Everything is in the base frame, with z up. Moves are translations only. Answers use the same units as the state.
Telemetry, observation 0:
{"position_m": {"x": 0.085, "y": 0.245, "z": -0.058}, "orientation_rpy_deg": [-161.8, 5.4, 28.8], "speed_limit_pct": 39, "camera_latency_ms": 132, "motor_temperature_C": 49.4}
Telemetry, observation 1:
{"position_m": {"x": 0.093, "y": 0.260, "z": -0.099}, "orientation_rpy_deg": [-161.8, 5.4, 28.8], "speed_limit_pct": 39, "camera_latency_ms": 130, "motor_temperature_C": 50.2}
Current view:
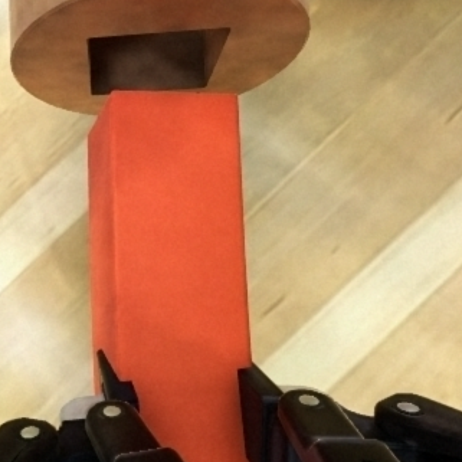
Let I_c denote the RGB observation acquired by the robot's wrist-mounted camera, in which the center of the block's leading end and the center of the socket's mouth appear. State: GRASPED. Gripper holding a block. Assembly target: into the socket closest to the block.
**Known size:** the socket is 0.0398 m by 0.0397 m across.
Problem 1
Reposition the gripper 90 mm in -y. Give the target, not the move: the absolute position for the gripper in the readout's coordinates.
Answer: {"x": 0.093, "y": 0.170, "z": -0.099}
